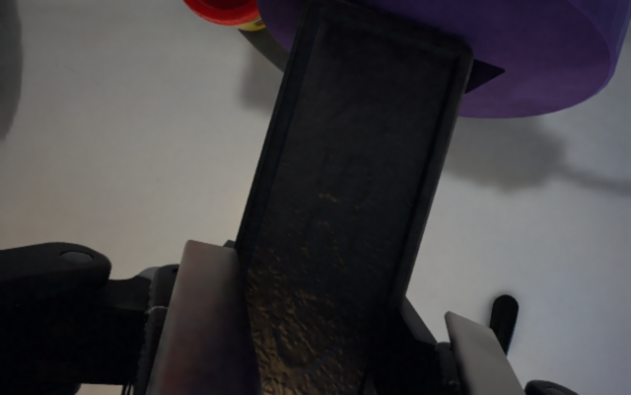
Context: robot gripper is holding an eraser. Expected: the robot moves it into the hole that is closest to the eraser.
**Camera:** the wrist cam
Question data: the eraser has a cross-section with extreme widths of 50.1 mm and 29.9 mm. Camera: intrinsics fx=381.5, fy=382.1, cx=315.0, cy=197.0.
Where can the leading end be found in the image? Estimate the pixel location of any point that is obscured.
(382, 36)

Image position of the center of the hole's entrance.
(414, 61)

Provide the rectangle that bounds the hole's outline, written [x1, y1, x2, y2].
[338, 16, 508, 95]

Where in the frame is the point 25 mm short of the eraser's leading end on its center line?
(360, 113)

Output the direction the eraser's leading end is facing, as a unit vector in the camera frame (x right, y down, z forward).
[0.28, -0.96, 0.00]

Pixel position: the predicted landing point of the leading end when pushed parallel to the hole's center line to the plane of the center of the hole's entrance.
(383, 34)

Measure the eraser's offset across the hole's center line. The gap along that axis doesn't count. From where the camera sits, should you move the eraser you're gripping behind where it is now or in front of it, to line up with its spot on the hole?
Behind

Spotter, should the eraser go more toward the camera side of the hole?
No

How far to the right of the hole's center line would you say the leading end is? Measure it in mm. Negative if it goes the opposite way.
-12

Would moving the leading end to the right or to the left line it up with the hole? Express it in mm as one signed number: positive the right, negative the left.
12
